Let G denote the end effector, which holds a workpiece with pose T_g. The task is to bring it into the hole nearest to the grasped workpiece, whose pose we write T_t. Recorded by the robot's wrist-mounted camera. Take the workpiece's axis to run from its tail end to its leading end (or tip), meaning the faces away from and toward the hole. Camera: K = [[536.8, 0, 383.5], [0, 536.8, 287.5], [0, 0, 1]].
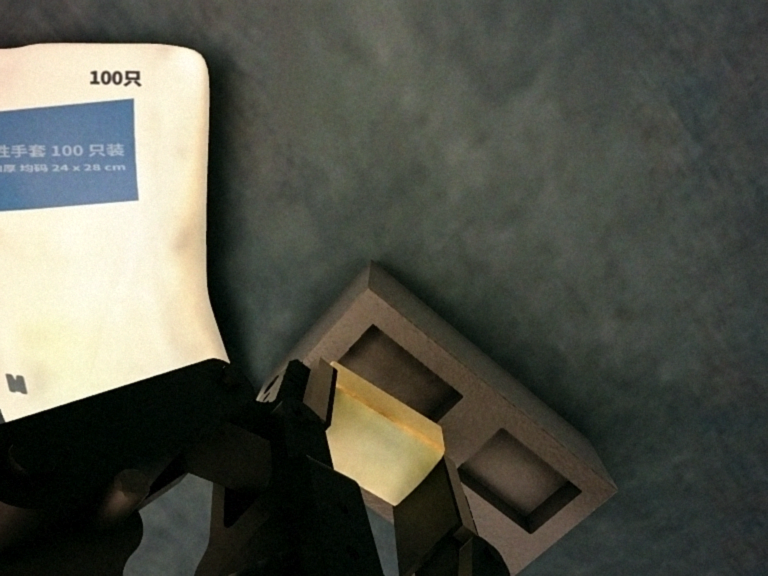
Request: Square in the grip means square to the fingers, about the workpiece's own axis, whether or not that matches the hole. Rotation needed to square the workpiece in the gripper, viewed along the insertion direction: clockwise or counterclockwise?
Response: Clockwise
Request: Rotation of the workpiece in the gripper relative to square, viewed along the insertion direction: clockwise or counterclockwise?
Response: Counterclockwise
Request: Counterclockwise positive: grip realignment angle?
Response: -7°
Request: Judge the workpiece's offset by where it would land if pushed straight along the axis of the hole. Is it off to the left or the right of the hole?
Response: left
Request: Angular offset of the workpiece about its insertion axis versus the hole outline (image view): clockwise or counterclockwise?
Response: counterclockwise
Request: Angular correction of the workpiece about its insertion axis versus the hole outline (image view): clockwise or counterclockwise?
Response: clockwise
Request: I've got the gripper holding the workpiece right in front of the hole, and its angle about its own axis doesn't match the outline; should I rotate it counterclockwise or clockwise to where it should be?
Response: Rotate it 7° clockwise.
